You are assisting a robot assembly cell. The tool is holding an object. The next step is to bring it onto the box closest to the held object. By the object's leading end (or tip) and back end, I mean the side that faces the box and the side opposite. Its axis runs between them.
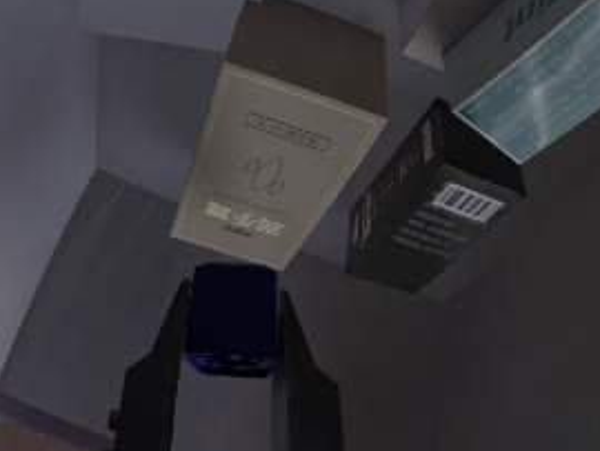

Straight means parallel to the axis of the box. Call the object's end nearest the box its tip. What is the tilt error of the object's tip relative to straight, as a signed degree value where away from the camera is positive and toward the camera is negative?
-11°
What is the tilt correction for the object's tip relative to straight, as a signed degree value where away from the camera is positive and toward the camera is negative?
+11°
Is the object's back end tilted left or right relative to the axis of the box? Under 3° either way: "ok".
Right
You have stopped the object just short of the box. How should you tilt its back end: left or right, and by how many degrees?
Left, 8°
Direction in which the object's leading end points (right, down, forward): [0.07, -0.87, 0.49]
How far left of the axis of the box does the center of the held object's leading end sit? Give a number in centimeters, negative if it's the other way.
0.0
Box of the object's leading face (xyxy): [190, 258, 281, 307]
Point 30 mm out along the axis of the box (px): (243, 264)
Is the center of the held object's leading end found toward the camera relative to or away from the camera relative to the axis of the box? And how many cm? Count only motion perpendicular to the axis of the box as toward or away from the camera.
0.0 cm
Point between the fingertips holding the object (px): (233, 285)
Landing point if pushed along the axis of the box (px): (259, 190)
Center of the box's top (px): (259, 189)
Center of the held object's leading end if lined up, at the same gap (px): (238, 286)
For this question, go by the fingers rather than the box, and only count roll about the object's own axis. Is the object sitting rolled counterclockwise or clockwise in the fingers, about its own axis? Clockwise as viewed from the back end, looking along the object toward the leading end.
Counterclockwise
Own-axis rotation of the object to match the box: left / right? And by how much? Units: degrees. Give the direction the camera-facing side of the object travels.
Right, 15°
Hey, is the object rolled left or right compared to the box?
Left
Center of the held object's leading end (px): (237, 286)
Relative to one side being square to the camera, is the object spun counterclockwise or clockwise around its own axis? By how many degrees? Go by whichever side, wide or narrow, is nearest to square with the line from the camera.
Counterclockwise, 2°
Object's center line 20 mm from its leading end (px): (232, 352)
